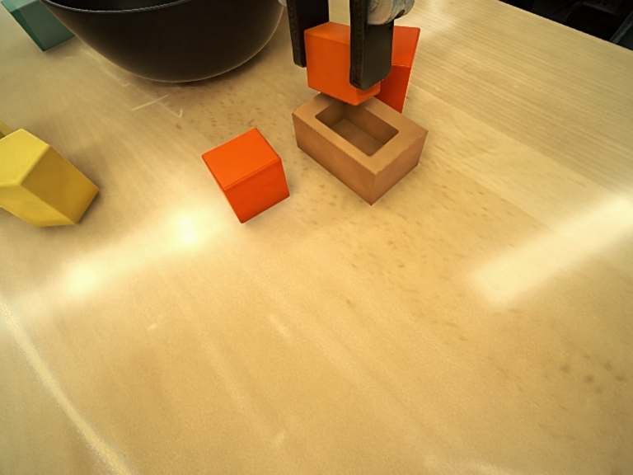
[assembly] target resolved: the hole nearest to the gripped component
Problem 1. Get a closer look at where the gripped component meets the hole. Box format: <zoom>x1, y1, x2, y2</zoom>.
<zoom>260, 0, 470, 210</zoom>
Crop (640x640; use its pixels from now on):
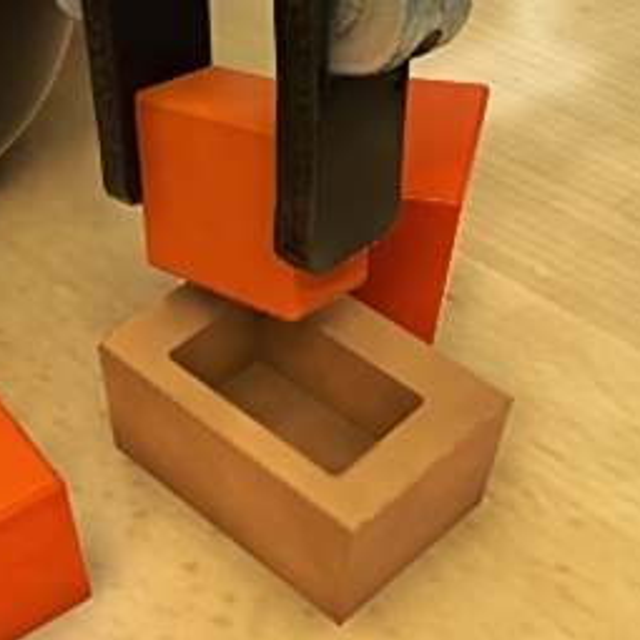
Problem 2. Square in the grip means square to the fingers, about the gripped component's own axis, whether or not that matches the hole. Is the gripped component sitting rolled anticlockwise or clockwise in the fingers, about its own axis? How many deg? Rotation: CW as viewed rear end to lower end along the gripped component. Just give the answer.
clockwise, 1°
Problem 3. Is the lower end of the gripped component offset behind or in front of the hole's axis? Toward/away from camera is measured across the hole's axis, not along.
behind
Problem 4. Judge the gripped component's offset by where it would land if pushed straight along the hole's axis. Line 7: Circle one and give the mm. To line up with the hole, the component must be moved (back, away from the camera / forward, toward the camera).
Forward, toward the camera, 17.0 mm
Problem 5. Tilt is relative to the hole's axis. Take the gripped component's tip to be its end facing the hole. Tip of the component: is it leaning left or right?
Right.
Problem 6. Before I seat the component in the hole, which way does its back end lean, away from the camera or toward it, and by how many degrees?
Away from the camera, by 15 degrees.
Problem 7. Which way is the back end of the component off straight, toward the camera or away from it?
Away from the camera, by 15°.
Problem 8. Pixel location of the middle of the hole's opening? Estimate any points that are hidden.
(293, 377)
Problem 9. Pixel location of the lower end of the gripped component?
(253, 275)
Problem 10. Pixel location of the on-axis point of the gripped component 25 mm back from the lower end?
(248, 116)
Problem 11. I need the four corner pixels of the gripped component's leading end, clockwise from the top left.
(144, 267), (221, 231), (371, 283), (292, 326)
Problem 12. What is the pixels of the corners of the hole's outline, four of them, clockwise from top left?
(164, 355), (257, 288), (430, 401), (335, 479)
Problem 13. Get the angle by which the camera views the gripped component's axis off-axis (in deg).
66°
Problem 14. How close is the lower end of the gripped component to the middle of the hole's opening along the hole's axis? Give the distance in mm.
7.6 mm
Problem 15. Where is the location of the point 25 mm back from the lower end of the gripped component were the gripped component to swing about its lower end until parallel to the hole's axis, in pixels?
(254, 135)
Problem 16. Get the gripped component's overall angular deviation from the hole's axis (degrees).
15°
